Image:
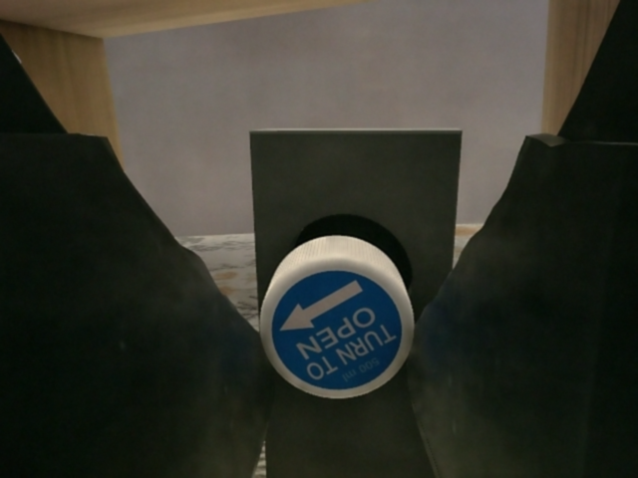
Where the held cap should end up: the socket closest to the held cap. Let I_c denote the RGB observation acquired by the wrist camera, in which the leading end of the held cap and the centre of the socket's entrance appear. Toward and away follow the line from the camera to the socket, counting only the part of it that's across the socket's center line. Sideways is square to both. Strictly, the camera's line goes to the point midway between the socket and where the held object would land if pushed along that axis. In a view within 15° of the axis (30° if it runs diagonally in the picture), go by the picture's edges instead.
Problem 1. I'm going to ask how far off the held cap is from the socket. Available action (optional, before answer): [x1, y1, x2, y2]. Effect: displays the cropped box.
[220, 170, 440, 390]
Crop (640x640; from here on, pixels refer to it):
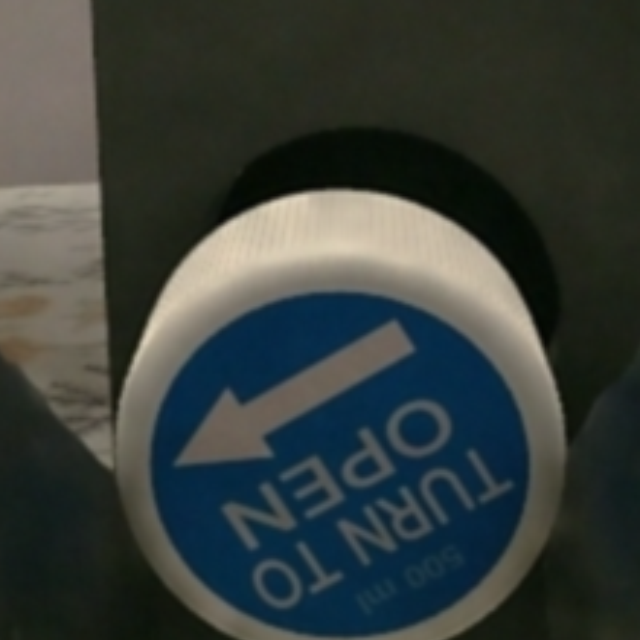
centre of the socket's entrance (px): (365, 313)
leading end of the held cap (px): (340, 380)
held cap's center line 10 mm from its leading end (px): (339, 435)
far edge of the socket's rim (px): (295, 467)
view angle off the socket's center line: 22.0°
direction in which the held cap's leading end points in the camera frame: [0.04, -0.25, 0.97]
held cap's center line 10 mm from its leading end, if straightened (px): (314, 436)
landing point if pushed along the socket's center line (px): (361, 333)
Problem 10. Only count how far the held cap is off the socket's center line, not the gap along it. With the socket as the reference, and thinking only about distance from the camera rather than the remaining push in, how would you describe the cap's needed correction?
Closer to the camera
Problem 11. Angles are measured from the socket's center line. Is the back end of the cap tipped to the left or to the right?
right
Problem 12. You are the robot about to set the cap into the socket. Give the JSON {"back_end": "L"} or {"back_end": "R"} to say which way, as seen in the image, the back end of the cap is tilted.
{"back_end": "R"}
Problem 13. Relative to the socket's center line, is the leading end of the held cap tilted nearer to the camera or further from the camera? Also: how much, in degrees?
4.7° further
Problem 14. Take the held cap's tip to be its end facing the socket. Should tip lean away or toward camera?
toward
